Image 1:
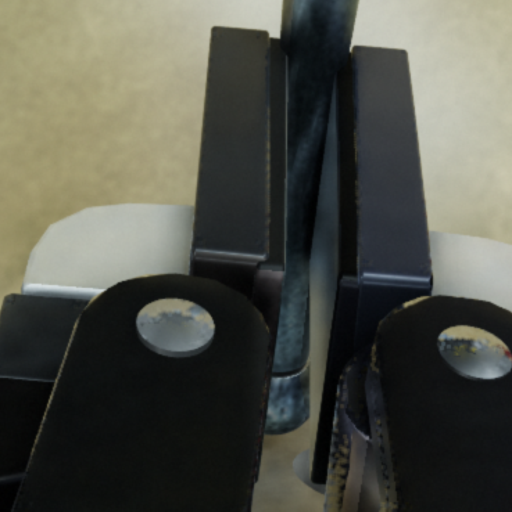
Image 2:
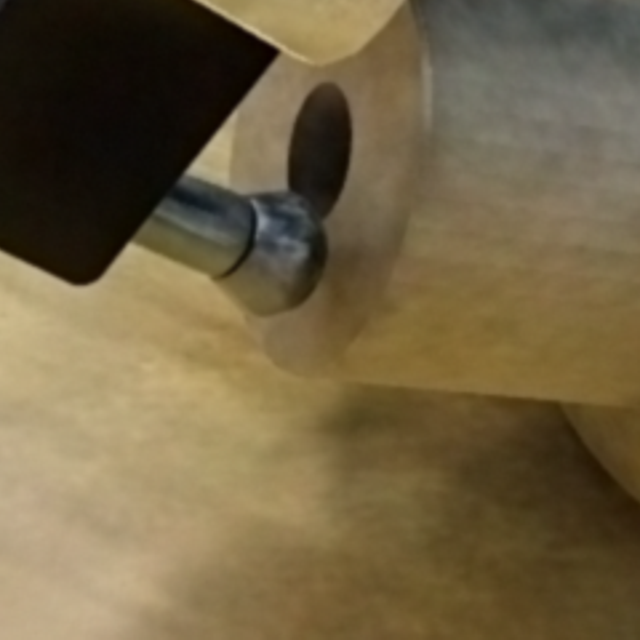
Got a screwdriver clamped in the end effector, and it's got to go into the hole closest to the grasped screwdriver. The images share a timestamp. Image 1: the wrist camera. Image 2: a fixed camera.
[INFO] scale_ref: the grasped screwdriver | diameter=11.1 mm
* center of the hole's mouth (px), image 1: (352, 473)
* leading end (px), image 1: (267, 410)
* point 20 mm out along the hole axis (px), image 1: (383, 292)
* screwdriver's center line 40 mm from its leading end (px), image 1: (310, 77)
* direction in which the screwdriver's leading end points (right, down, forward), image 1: [-0.10, 0.90, 0.43]
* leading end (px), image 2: (298, 264)
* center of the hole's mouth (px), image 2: (318, 152)
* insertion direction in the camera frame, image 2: [0.88, 0.17, 0.45]
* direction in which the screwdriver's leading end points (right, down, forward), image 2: [0.74, 0.39, 0.55]
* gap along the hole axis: 3.1 mm
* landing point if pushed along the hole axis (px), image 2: (330, 268)
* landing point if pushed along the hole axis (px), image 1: (263, 437)

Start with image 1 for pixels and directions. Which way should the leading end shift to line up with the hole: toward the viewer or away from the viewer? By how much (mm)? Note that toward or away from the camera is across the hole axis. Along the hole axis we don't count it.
toward, 4.8 mm

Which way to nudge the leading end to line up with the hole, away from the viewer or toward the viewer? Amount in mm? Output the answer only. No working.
toward, 4.8 mm

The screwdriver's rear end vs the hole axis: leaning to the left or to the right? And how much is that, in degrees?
left, 1°

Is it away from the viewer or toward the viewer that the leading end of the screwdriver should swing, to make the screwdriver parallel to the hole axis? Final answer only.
toward

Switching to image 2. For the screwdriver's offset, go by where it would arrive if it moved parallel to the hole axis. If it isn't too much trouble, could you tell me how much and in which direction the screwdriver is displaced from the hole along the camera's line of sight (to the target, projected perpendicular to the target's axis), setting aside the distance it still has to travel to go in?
5.3 mm toward the camera

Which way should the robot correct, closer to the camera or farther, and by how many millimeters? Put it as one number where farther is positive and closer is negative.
+5.3 mm
